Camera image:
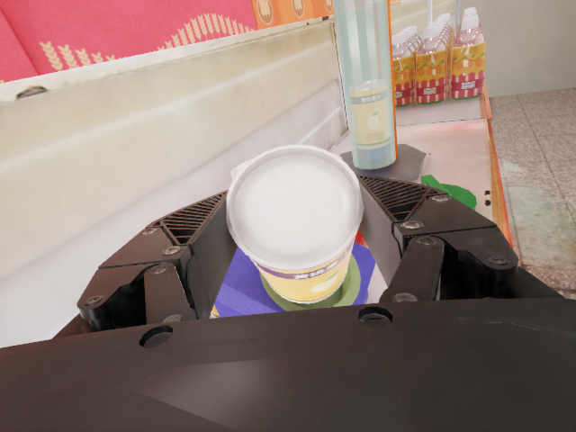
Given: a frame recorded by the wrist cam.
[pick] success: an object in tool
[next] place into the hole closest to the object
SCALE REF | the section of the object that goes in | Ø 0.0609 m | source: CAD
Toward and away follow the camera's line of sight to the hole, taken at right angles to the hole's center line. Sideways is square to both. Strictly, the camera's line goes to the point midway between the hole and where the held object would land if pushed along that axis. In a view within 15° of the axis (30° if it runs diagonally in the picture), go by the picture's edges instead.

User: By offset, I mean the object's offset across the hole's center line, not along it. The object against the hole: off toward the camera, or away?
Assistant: toward the camera

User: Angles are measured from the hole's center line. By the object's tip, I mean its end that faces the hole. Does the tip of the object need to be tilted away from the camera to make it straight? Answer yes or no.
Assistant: no

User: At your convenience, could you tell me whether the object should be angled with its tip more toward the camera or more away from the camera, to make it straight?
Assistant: Toward

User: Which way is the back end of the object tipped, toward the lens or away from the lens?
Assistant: Toward the lens

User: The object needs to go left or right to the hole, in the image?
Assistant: Right

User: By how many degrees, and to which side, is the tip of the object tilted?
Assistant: 8° to the right
